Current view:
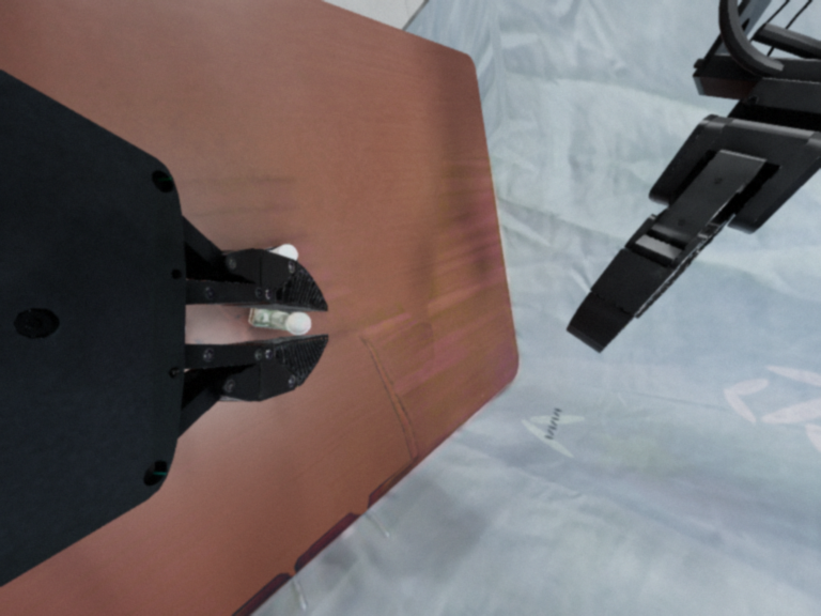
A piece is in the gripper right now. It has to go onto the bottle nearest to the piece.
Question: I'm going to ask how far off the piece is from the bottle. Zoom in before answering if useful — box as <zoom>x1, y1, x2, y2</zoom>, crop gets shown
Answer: <zoom>240, 270, 350, 380</zoom>
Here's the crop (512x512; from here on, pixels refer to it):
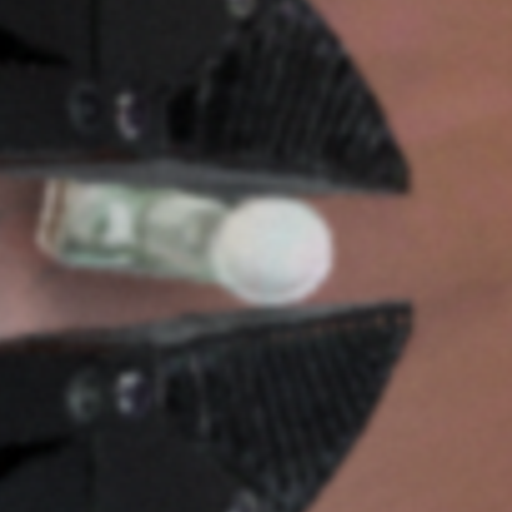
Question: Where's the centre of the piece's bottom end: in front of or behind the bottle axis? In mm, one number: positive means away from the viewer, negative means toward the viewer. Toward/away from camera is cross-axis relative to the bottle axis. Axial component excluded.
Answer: 0.4
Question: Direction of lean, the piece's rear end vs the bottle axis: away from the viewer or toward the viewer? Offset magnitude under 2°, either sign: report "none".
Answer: Toward
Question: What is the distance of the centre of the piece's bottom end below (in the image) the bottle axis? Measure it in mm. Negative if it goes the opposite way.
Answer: -0.2
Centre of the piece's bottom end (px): [264, 250]
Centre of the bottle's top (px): [212, 237]
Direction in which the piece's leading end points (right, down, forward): [-0.42, 0.05, 0.91]
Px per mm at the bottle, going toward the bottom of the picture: 5.6
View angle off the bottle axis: 15.2°
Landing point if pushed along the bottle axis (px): [215, 236]
